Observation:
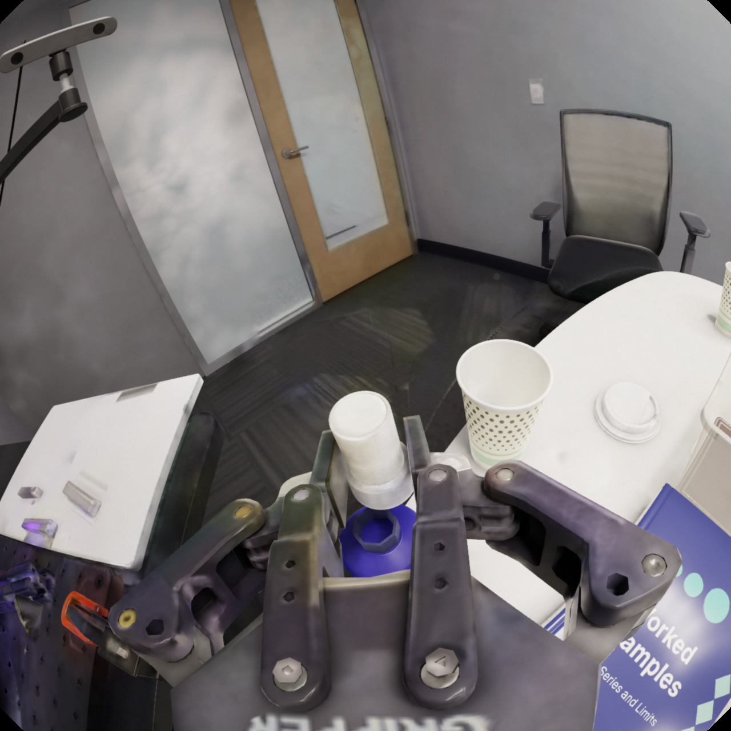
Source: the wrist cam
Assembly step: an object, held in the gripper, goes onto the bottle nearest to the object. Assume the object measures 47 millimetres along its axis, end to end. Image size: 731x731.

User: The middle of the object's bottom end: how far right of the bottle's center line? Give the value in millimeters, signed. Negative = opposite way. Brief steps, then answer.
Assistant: Lower end at [383, 480], bottle at [374, 525]
Gap along the axis ≈ 30.8 mm
Pushed straight on, it lands at [394, 510]
Its miss has a component of 24.1 px right
Scale that way ≈ 1.99 px/mm
Offset = 24.1 / 1.99 = 12.1 mm
Answer: 12.1
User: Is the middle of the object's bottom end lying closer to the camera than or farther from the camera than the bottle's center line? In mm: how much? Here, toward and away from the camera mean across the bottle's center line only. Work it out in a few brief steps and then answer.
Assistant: Lower end at [383, 480], bottle at [374, 525]
Gap along the axis ≈ 30.8 mm
Pushed straight on, it lands at [394, 510]
Its miss has a component of 6.1 px farther from the camera
Scale that way ≈ 1.73 px/mm
Offset = 6.1 / 1.73 = 3.5 mm
Answer: 3.5 mm farther
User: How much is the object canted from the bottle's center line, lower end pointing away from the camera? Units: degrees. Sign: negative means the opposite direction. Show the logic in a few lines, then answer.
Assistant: If it were straight, the object would be seen about 33° from end-on
It's seen about 30° from end-on
Its tail end leans 33 - 30 = 3° closer to the camera, so its lower end points farther from the camera
Answer: 3
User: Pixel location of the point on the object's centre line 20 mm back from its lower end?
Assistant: [374, 456]
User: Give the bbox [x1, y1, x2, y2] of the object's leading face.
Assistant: [351, 453, 416, 510]
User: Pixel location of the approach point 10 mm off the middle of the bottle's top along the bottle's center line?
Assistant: [370, 517]
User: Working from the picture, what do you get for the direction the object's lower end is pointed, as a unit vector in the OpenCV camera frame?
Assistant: [0.21, 0.73, 0.65]
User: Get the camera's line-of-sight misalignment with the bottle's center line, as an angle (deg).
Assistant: 27
